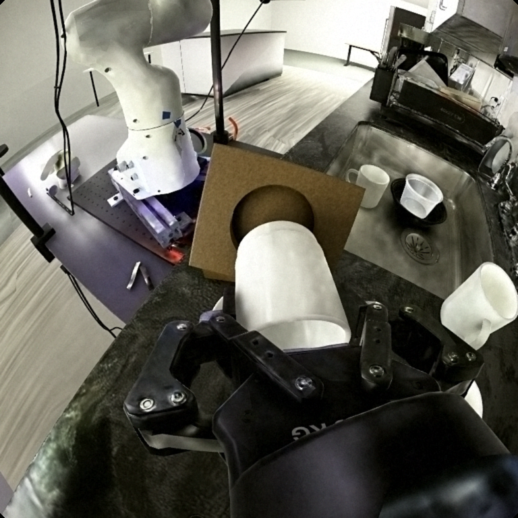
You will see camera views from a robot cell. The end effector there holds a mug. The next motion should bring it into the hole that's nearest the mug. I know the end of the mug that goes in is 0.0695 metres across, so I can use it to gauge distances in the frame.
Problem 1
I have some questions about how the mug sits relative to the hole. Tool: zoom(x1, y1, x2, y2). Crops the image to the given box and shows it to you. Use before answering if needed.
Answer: zoom(170, 100, 470, 400)
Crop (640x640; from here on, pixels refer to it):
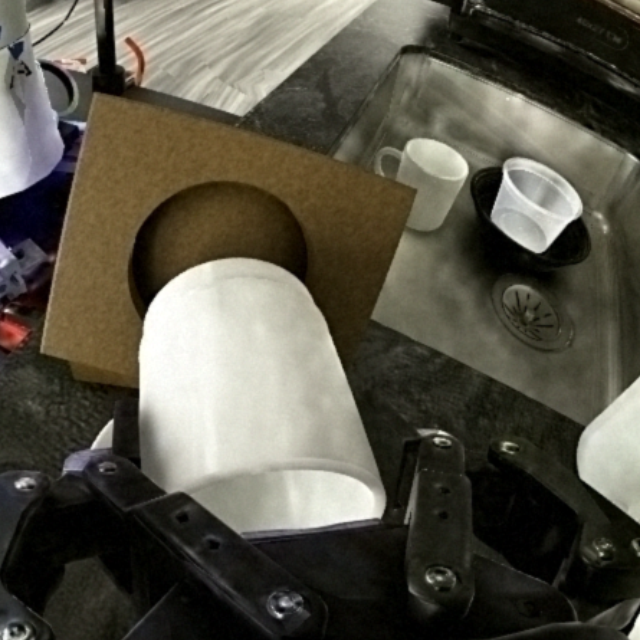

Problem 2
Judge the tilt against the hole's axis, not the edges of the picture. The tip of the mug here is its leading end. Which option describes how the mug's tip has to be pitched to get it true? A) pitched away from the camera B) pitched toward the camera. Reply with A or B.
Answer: A

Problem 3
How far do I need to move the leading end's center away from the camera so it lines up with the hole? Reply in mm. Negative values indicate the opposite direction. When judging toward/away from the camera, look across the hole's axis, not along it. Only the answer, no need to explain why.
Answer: -17

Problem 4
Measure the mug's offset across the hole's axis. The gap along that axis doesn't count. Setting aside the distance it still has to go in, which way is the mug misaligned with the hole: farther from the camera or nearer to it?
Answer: Farther
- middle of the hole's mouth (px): [223, 276]
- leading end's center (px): [230, 328]
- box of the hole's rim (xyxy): [127, 180, 315, 362]
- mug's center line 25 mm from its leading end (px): [239, 375]
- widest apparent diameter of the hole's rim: 189 px
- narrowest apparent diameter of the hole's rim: 180 px
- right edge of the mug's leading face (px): [314, 311]
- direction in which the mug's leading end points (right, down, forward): [-0.06, -0.67, 0.74]
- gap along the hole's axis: 12 mm
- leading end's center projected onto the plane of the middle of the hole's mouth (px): [228, 317]
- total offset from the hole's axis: 17 mm
